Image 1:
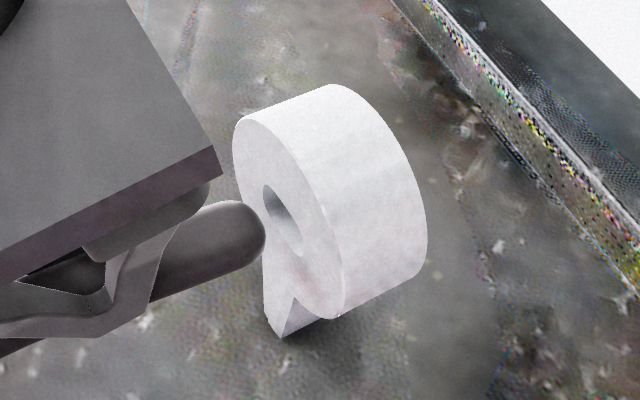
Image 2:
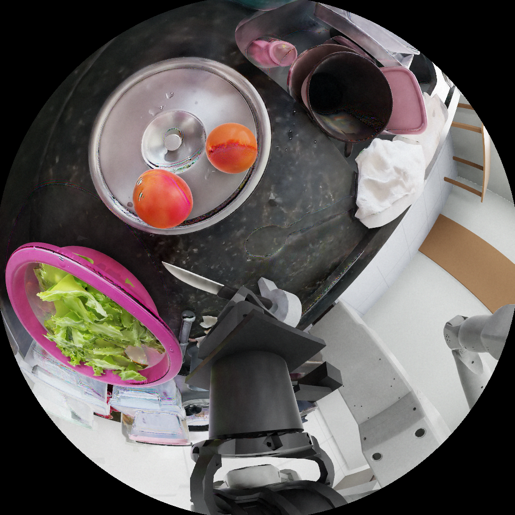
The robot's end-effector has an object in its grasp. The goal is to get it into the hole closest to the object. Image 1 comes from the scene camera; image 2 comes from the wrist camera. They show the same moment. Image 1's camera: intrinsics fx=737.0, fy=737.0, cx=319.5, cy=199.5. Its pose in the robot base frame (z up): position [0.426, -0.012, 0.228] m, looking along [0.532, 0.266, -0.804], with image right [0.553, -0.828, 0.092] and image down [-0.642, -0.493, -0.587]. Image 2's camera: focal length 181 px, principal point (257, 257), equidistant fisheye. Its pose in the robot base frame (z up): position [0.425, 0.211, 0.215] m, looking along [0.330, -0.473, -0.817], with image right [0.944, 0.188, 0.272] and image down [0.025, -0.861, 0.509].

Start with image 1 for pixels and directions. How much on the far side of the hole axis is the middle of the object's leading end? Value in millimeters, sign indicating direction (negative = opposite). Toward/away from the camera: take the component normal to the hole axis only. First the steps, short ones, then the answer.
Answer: Image 1: leading end at (260, 223), hole at (282, 220)
Image 2: leading end at (270, 306), hole at (272, 309)
Let g be the gap along the axis, d the offset away from image 1's camera, and s the offset downward in image 1
s ≈ -1.7 mm
In image 1 it looks 5.8 mm out along the axis: 0.95 g + 0.32 d = 5.8
In image 2 it looks -2.8 mm across the axis (down is positive): -0.92 d + 0.4 s = -2.8
Solving: g = 5.3 mm, d = 2.3 mm
=> +2.3
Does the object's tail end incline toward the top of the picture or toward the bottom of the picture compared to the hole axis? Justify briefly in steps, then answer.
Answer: Leading end at (260, 223)
30 mm back along its center line: (153, 263)
If it were straight, that would be at (155, 270)
The difference has a component of 7.2 px toward the top of the picture
At about 3.98 px/mm, that's 7.2 / 3.98 = 1.8 mm
Its tail end leans asin(1.8 / 30) = 3° that way, so its leading end points toward the bottom of the picture
=> up
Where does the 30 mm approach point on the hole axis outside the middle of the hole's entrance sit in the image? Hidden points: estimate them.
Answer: (179, 266)
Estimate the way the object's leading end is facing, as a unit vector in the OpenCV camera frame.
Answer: [0.86, -0.32, 0.39]
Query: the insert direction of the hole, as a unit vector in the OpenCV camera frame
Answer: [0.85, -0.38, 0.37]
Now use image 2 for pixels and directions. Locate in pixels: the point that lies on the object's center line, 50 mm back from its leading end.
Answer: (239, 296)
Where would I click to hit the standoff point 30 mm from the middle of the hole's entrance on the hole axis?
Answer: (254, 304)
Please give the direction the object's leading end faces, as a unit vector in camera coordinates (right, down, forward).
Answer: [0.74, 0.39, 0.54]
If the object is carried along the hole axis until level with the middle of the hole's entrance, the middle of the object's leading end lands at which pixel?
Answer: (273, 307)
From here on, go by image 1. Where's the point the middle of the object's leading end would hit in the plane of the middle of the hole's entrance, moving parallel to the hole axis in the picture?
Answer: (277, 215)
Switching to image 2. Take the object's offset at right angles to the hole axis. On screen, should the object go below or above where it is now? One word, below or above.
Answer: below
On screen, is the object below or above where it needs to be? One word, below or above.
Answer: above
